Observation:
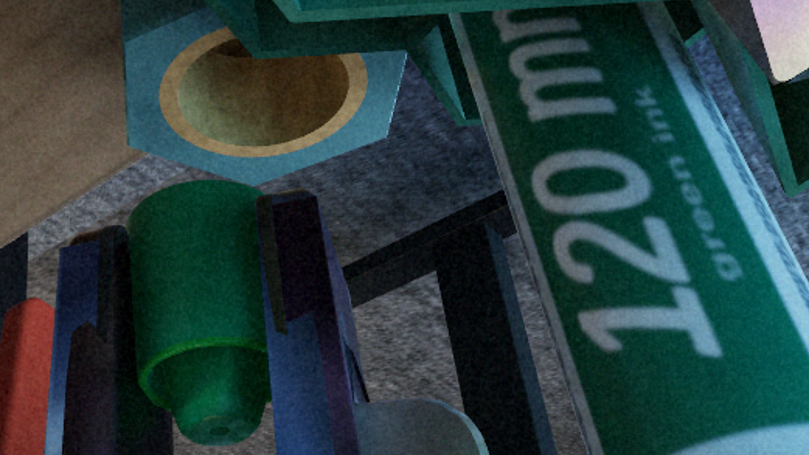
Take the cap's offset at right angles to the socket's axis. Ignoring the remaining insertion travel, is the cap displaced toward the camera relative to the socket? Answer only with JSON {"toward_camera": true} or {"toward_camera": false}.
{"toward_camera": false}

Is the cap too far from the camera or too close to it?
Too far from the camera, by 7.9 mm.

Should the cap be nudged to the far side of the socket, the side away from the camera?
No

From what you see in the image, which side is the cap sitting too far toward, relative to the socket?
The left

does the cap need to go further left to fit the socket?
no
